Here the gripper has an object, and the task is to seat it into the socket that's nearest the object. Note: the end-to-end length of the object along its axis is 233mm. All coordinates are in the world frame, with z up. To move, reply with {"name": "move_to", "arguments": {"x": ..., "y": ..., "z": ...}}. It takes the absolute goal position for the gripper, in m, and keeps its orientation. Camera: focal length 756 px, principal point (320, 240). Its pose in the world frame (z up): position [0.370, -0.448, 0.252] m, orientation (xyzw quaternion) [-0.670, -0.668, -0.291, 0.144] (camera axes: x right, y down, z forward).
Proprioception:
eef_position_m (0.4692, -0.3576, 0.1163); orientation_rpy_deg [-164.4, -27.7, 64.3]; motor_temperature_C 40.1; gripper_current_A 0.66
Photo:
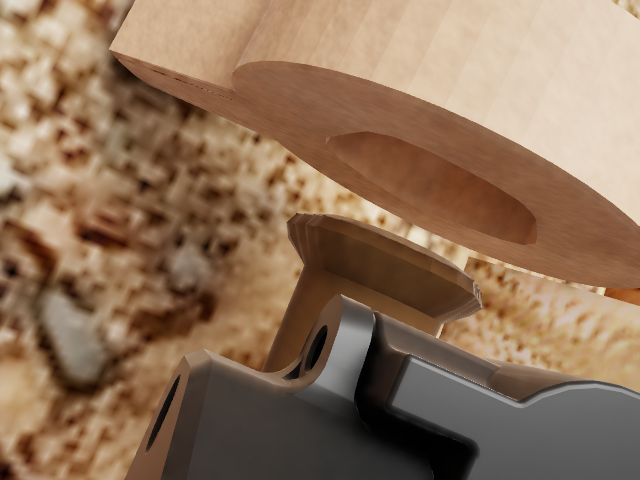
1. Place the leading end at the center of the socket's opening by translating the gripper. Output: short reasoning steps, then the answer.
Now at (0.4692, -0.3576, 0.1163)
Move by (-0.0133, 0.0040, 0.0070)
x: 0.4692 - 0.0133 = 0.4559
y: -0.3576 + 0.0040 = -0.3536
z: 0.1163 + 0.0070 = 0.1233
Final answer: {"name": "move_to", "arguments": {"x": 0.4559, "y": -0.3536, "z": 0.1233}}
